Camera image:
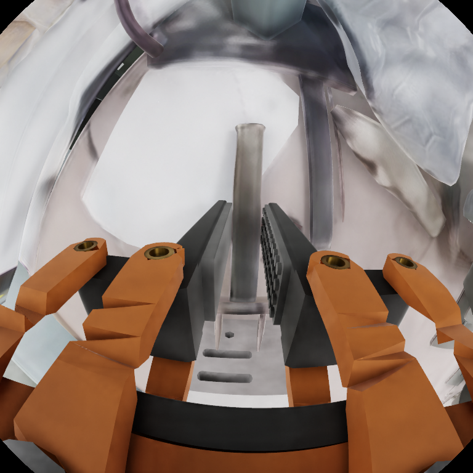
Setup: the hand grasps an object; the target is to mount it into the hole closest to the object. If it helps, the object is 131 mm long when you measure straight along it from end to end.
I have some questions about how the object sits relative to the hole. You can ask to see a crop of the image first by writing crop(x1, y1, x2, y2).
crop(130, 160, 350, 380)
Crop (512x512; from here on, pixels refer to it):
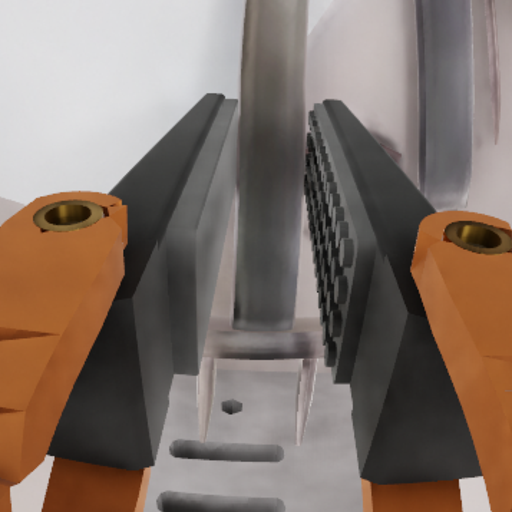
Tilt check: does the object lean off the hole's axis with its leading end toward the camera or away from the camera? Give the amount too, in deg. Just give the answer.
Toward, 14°
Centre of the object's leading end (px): [250, 444]
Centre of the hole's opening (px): [226, 452]
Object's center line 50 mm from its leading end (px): [260, 256]
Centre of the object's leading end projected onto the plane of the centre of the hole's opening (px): [250, 454]
